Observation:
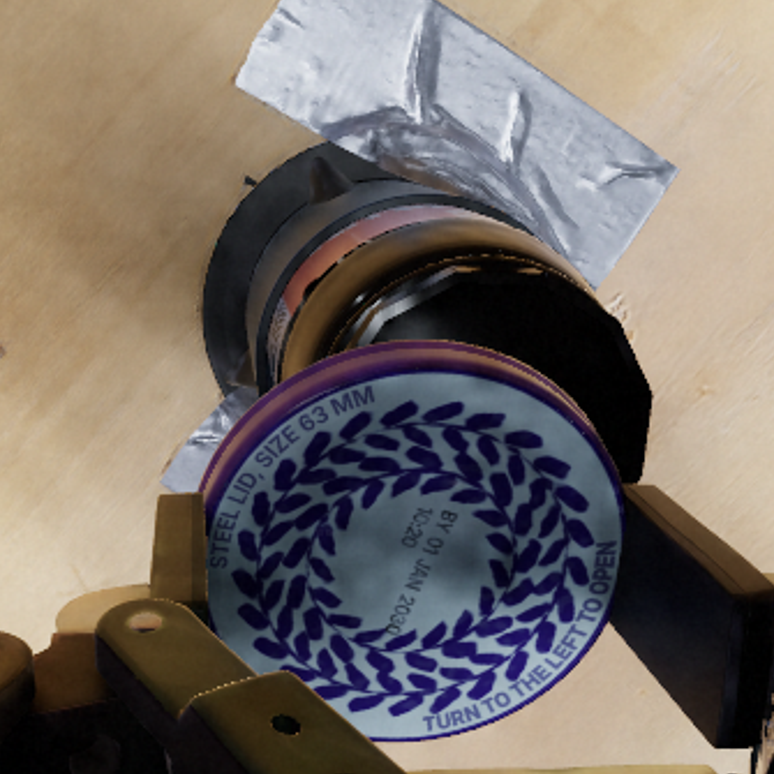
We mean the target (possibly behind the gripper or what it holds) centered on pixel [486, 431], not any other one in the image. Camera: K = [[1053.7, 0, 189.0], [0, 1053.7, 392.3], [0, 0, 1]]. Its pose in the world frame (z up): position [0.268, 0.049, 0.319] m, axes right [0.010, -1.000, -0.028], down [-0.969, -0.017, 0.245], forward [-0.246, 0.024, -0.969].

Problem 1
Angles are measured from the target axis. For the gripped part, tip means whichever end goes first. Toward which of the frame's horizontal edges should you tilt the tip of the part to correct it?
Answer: Toward the bottom edge
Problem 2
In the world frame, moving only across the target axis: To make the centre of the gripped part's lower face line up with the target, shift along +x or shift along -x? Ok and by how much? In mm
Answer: 9.8 mm +x
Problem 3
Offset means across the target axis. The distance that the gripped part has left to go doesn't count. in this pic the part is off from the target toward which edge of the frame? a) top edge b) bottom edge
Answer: b
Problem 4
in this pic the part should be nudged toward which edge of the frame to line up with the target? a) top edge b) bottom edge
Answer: a
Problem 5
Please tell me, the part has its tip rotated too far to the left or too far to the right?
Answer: Too far to the left.
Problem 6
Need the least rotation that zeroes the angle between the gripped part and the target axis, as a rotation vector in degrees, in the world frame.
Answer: [-2, 7, 0]
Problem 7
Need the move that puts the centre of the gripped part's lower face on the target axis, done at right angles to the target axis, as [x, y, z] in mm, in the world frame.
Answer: [9.8, -19.5, 0.0]
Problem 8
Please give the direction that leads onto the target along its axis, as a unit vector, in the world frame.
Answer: [0.00, 0.00, -1.00]
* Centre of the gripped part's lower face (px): [402, 541]
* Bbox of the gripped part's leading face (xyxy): [189, 339, 617, 715]
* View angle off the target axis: 21.4°
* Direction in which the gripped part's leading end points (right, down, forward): [-0.01, -0.36, 0.93]
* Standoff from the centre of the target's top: 29.1 mm
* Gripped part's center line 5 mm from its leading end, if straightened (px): [407, 553]
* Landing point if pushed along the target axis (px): [375, 480]
